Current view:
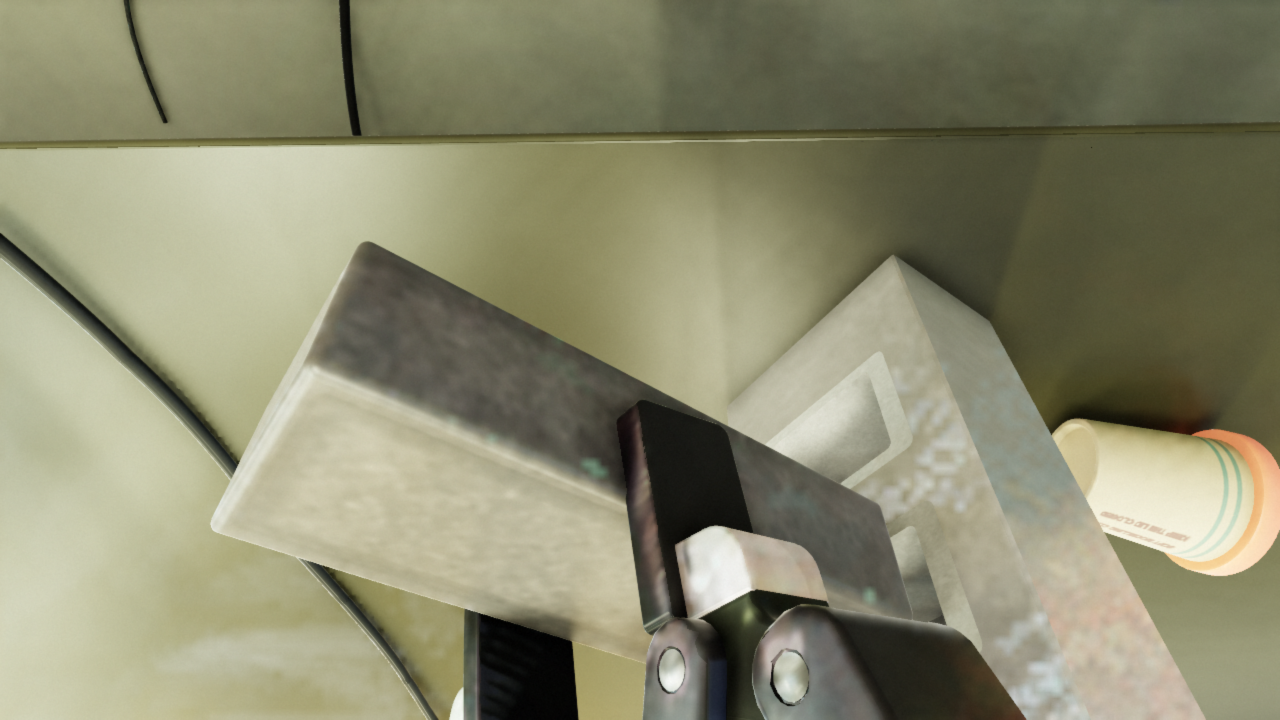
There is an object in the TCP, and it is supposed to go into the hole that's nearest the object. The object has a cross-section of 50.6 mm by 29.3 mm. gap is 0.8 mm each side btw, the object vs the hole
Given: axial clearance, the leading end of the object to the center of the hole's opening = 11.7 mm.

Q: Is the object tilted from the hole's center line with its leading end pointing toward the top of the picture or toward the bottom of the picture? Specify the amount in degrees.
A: 1° up
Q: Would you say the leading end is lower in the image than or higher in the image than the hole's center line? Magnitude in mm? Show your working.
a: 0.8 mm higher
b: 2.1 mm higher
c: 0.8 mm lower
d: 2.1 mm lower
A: Leading end at [814, 602], hole at [848, 626]
Gap along the axis ≈ 11.7 mm
Pushed straight in, it lands at [850, 618]
Its miss has a component of 8.9 px toward the top of the picture
Scale that way ≈ 4.24 px/mm
Offset = 8.9 / 4.24 = 2.1 mm
So: b
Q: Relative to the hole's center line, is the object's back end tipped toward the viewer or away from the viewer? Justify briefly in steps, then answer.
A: If it were straight, the object would be seen about 50° from end-on
It's seen about 45° from end-on
Its back end leans 50 - 45 = 5° toward the viewer, so its leading end points away from the viewer
So: Toward
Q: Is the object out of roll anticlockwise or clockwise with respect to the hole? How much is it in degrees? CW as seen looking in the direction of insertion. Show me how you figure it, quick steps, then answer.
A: Across its leading end, its midline runs from [804, 547] to [827, 664]
Matched to the hole, that would run from [803, 547] to [828, 663]
So it's rolled about 1° clockwise
So: 1° clockwise
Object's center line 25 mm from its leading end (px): [737, 570]
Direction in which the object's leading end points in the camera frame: [0.80, 0.43, 0.43]
